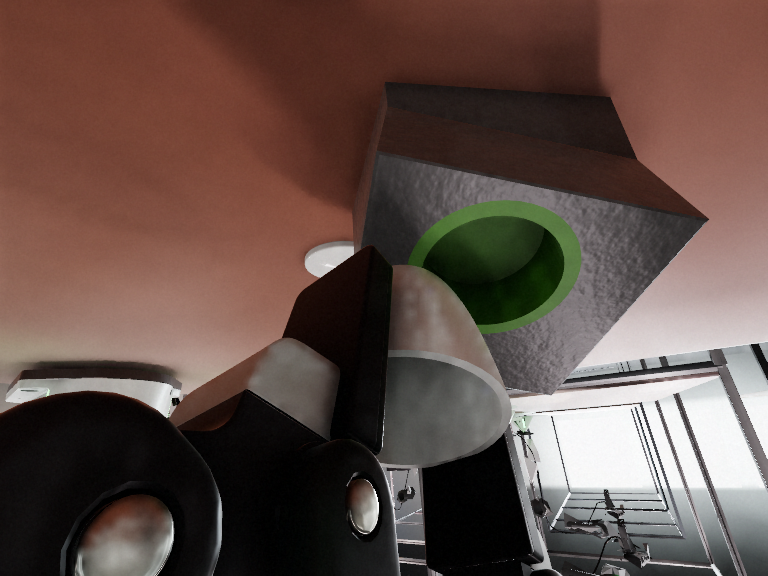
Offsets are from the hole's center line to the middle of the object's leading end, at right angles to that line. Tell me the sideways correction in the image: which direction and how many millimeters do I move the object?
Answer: Right, 25.8 mm

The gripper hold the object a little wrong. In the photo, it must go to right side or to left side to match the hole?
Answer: Right side

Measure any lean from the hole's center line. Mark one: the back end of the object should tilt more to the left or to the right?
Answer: left

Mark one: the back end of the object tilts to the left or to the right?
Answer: right

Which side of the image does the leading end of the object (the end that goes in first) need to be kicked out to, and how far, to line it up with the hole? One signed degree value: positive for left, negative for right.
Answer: -2°
